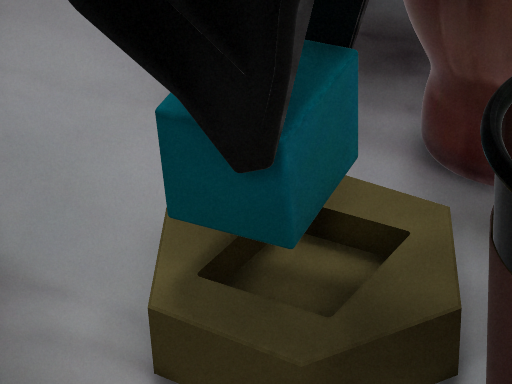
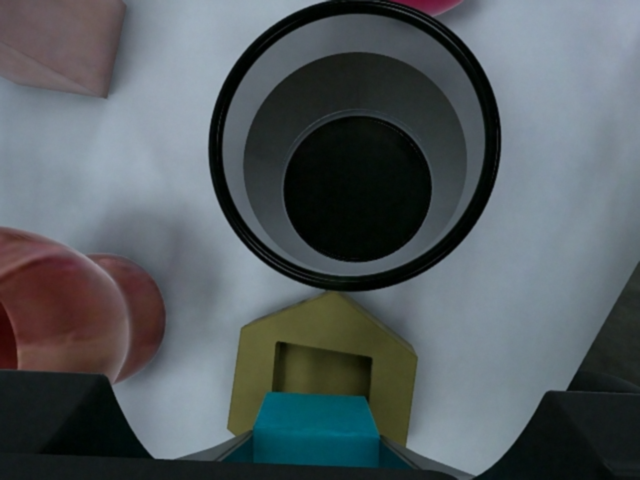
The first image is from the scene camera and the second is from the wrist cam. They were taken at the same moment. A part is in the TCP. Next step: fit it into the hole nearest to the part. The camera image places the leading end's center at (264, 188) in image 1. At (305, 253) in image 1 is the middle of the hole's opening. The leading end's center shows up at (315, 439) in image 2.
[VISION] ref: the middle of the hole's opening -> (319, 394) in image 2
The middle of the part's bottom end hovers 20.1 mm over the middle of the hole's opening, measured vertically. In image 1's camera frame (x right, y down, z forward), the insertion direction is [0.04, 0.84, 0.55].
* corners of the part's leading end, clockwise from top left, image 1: (242, 126), (360, 158), (289, 257), (166, 219)
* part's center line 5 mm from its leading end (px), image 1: (263, 175)
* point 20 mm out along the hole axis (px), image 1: (304, 196)
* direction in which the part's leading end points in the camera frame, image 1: [0.08, 0.75, 0.66]
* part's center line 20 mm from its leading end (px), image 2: (316, 462)
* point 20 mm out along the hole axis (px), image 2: (314, 410)
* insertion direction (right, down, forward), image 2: [0.11, 0.03, 0.99]
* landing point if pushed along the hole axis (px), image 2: (320, 419)
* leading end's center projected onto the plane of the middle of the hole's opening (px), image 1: (266, 244)
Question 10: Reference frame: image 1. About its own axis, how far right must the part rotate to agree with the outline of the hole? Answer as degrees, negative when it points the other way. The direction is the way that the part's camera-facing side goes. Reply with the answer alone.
-4
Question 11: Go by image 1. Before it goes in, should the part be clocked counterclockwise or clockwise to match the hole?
clockwise
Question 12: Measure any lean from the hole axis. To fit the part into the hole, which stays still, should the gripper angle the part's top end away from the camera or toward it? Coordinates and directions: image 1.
Angle the top end 8 degrees away from the camera.
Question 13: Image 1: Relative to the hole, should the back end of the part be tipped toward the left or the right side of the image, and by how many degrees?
Toward the right side, 3 degrees
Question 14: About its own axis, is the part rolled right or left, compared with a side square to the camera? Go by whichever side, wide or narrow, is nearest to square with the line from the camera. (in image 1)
left
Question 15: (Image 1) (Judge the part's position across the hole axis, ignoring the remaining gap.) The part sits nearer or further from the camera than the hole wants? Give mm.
Further, 5.0 mm.
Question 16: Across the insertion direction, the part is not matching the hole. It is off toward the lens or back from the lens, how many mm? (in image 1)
Back from the lens, 5.0 mm.
